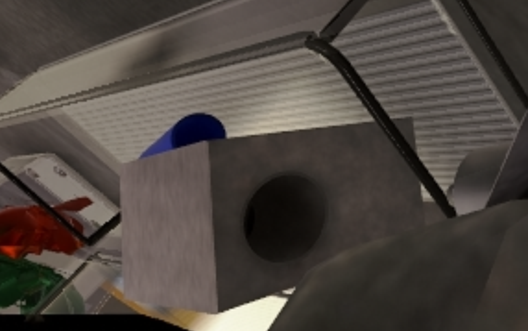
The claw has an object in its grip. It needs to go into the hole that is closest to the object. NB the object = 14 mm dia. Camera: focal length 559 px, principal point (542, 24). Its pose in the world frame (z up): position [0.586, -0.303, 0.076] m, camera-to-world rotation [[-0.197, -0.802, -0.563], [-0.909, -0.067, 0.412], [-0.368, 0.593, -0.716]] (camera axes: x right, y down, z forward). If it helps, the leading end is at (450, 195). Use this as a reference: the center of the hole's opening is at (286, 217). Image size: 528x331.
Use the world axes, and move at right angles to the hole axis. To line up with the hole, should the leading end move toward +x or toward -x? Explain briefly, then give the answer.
Move toward the bottom of the picture ≈ 1.6 mm, along [-0.62, -0.25, 0.75]
Move away from the viewer ≈ 0.8 mm, along [-0.69, -0.28, -0.66]
x: 1.6 × -0.62 + 0.8 × -0.69 = -1.5 mm
=> -x

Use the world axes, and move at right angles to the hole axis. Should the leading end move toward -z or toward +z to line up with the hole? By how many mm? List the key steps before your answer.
Move toward the bottom of the picture ≈ 1.6 mm, along [-0.62, -0.25, 0.75]
Move away from the viewer ≈ 0.8 mm, along [-0.69, -0.28, -0.66]
z: 1.6 × 0.75 + 0.8 × -0.66 = 0.7 mm
=> +z, 0.7 mm

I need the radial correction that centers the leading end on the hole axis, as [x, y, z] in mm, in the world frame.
[-1.5, -0.6, 0.7]

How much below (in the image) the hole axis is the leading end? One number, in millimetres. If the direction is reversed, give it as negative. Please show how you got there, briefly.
Leading end at (450, 195), hole at (286, 217)
Gap along the axis ≈ 50.0 mm
Pushed straight in, it lands at (283, 209)
Its miss has a component of 8.5 px toward the top of the picture
Scale that way ≈ 5.25 px/mm
Offset = 8.5 / 5.25 = 1.6 mm
=> -1.6

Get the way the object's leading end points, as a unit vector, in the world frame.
[-0.41, 0.91, -0.04]

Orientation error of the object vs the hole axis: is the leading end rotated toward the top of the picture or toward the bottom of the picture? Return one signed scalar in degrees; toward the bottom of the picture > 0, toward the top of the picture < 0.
0
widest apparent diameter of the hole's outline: 91 px
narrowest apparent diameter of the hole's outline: 78 px
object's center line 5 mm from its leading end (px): (473, 193)
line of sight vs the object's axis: 38°
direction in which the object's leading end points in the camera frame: [-0.73, 0.25, 0.63]
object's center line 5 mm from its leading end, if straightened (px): (474, 193)
